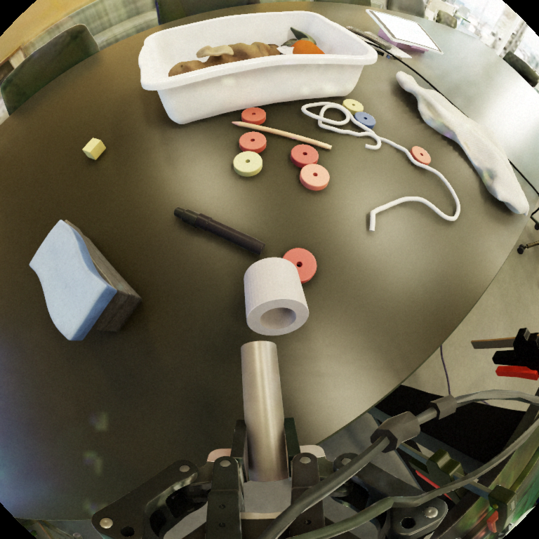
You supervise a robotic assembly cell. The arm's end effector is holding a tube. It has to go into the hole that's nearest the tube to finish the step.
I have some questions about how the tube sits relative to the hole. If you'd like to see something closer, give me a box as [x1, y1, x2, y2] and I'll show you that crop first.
[110, 270, 360, 520]
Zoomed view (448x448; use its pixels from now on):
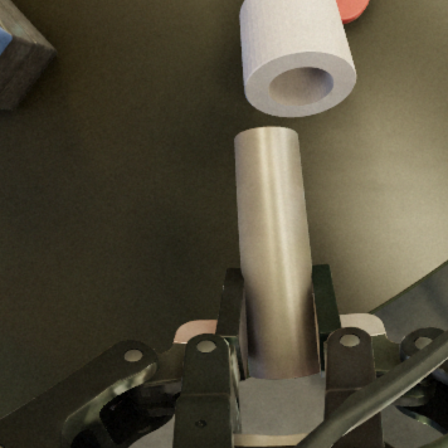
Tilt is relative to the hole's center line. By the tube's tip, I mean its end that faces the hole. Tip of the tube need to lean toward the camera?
No
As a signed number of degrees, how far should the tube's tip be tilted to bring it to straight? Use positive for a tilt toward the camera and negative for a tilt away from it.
-9°
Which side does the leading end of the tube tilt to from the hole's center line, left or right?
right
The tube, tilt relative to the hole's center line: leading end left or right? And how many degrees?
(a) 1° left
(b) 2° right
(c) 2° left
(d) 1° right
b
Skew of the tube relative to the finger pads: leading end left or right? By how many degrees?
left, 2°
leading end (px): (266, 138)
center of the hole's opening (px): (301, 87)
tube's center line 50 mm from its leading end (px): (276, 267)
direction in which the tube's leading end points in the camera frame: [-0.09, -0.78, 0.62]
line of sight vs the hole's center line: 55°
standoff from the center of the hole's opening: 20.8 mm
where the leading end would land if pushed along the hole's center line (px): (261, 94)
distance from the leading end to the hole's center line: 16.5 mm
